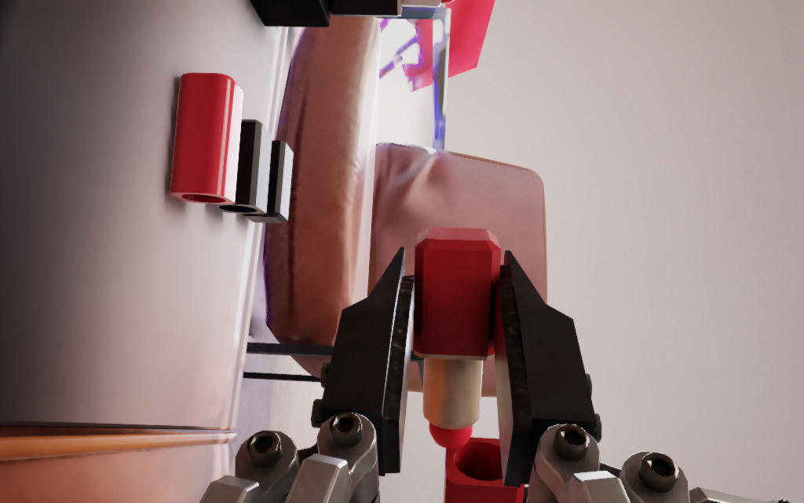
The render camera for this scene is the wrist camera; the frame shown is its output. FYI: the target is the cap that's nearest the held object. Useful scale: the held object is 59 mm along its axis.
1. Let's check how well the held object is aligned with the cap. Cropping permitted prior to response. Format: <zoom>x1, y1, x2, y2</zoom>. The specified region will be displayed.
<zoom>300, 223, 580, 503</zoom>
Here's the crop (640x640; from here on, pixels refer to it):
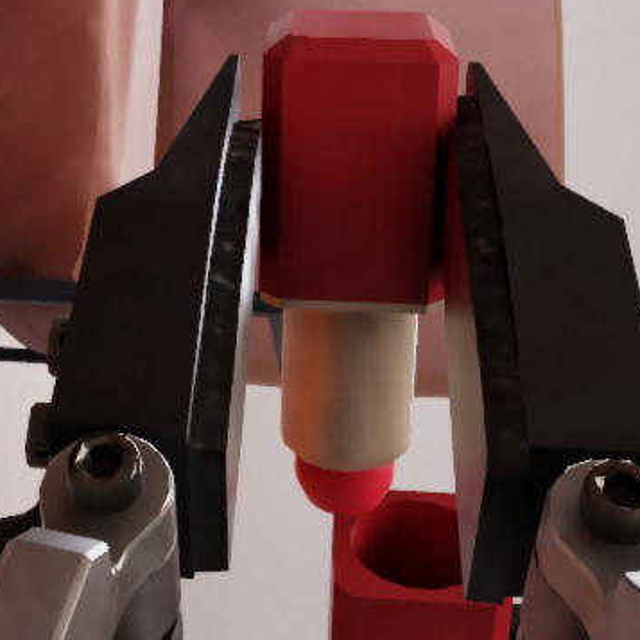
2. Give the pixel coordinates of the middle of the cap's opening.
(419,542)
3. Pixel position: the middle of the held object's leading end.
(343,506)
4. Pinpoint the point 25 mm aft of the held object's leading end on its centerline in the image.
(350,312)
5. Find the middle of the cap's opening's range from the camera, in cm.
17.5 cm
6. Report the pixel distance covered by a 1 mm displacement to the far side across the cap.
5.3
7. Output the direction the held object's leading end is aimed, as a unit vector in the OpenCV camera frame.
[-0.01, 0.97, 0.23]
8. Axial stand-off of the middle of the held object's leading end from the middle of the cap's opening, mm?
4.3 mm
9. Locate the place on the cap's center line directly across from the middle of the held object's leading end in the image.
(421,512)
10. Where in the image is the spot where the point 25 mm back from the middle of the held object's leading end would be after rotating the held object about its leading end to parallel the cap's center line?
(352,321)
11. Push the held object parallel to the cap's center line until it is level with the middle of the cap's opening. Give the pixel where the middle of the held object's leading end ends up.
(341,536)
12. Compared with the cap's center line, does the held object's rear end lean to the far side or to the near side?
far side
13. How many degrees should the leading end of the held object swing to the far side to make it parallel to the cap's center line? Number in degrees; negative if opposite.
5
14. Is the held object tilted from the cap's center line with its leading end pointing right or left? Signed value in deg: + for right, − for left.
1
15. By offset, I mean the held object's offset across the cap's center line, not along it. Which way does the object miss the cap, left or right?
left
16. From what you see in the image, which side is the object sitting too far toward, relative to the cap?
The left
